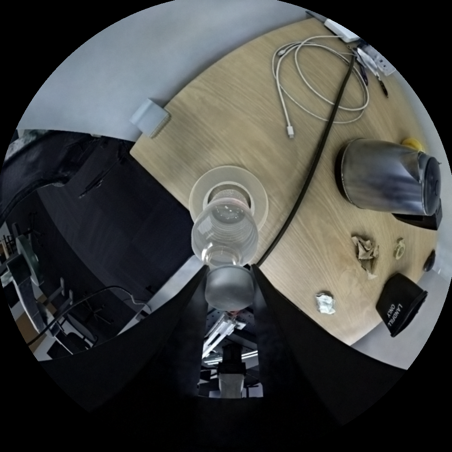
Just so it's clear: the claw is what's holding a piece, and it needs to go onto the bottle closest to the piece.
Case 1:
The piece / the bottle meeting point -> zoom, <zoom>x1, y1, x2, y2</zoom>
<zoom>190, 220, 290, 320</zoom>
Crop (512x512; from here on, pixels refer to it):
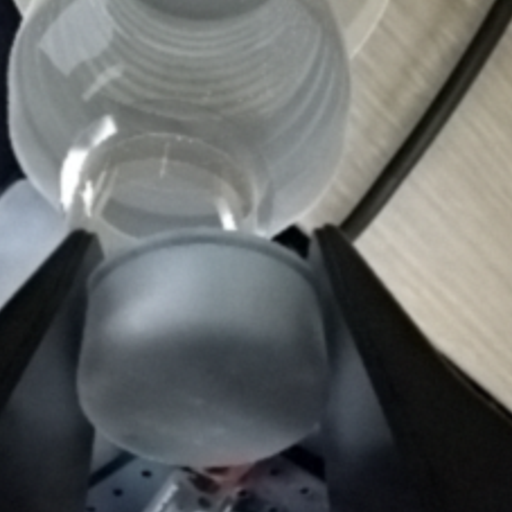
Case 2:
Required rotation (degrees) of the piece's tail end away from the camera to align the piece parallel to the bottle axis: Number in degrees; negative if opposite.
-8
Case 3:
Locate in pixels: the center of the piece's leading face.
[205, 320]
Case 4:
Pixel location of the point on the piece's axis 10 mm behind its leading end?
[203, 388]
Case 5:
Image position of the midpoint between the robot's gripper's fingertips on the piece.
[196, 247]
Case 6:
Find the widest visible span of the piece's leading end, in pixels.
253
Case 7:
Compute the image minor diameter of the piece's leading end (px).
170
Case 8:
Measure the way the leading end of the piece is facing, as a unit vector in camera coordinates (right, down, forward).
[0.03, -0.45, 0.89]
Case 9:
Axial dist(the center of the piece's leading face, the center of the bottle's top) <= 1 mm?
No
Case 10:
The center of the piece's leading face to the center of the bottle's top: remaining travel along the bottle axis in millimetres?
14.8 mm
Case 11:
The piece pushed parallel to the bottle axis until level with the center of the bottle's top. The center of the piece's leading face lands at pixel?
[208, 247]
